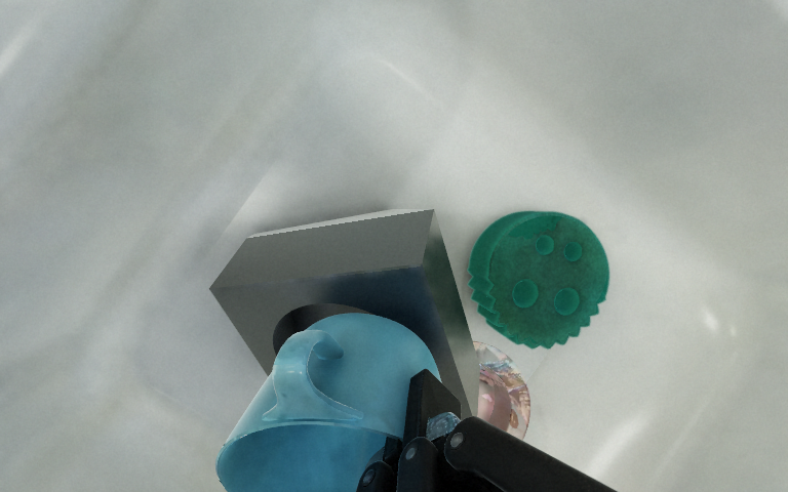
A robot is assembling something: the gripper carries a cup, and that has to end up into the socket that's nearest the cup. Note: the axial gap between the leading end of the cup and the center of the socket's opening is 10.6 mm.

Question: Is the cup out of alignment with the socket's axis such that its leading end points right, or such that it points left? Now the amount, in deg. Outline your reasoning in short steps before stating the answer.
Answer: Leading end at [365, 356]
50 mm back along its center line: [347, 455]
If it were straight, that would be at [337, 451]
The difference has a component of 10.9 px right
At about 2.45 px/mm, that's 10.9 / 2.45 = 4.4 mm
Its rear end leans asin(4.4 / 50) = 5° that way, so its leading end points left
Answer: 5° left
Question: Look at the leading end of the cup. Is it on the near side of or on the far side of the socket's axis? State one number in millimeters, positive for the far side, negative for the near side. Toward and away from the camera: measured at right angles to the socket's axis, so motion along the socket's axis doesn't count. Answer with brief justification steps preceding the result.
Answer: Leading end at [365, 356], socket at [345, 359]
Gap along the axis ≈ 10.6 mm
Pushed straight in, it lands at [370, 340]
Its miss has a component of 25.4 px to the near side
Scale that way ≈ 1.22 px/mm
Offset = 25.4 / 1.22 = 20.8 mm
Answer: -20.8
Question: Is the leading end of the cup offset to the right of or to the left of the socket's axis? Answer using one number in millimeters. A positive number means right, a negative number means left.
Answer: 9.4
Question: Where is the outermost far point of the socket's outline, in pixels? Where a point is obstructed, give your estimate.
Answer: [333, 400]
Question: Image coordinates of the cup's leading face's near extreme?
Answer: [380, 313]
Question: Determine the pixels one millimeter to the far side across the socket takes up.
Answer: 1.2
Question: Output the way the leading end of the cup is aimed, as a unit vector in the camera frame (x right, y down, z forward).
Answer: [0.10, -0.62, 0.78]
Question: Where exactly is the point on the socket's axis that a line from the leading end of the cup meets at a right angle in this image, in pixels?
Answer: [340, 375]
